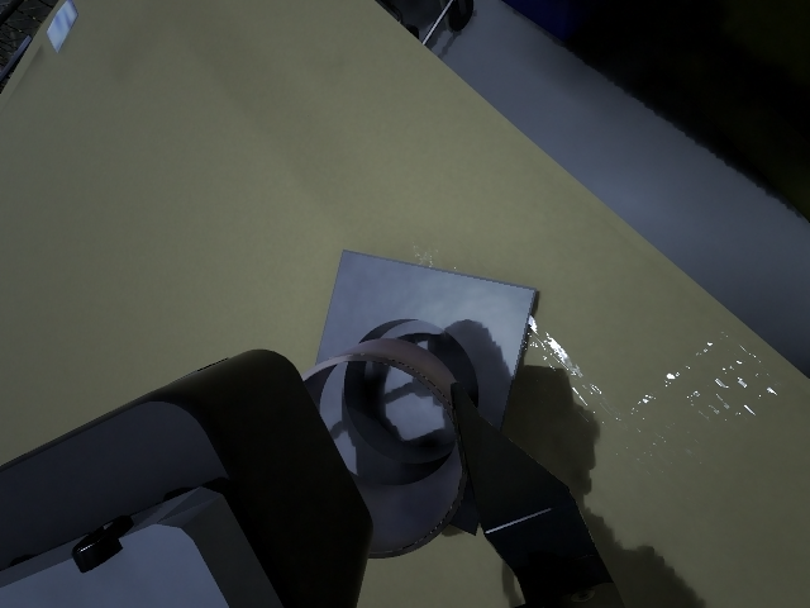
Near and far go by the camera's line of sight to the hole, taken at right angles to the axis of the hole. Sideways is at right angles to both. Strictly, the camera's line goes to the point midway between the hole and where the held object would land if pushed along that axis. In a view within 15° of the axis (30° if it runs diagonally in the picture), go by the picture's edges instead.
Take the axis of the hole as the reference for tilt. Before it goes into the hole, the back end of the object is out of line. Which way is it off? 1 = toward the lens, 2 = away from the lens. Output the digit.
1
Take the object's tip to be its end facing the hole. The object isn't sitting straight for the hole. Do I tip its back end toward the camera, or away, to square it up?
Away
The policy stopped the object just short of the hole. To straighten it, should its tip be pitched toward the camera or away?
Its tip should be pitched toward the camera.
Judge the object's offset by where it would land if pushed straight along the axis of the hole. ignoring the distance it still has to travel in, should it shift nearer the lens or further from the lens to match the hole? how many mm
nearer the lens, 9.1 mm
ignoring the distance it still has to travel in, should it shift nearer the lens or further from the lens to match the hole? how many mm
nearer the lens, 9.1 mm
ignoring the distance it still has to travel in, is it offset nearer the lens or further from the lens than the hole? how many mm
further from the lens, 9.1 mm
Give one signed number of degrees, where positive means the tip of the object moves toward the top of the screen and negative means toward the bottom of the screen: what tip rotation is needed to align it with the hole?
-10
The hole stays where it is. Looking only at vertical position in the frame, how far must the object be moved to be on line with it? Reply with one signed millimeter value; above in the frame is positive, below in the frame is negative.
+6.6 mm
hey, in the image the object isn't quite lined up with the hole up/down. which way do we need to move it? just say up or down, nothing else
up
